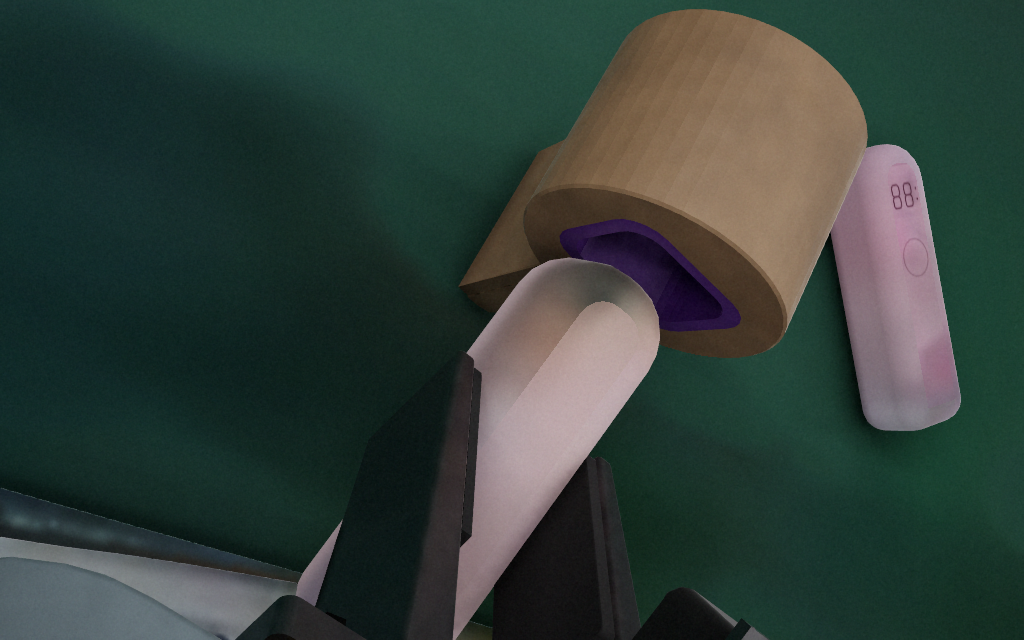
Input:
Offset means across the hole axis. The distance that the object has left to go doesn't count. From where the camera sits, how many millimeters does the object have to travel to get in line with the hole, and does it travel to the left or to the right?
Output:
5.8 mm, to the right
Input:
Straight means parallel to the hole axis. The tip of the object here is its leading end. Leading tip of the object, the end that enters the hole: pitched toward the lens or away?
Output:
Toward the lens
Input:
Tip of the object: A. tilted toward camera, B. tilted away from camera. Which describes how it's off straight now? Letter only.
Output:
A
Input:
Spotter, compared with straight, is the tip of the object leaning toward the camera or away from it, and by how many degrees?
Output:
Toward the camera, 14°
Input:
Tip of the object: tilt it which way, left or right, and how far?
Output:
8° to the left
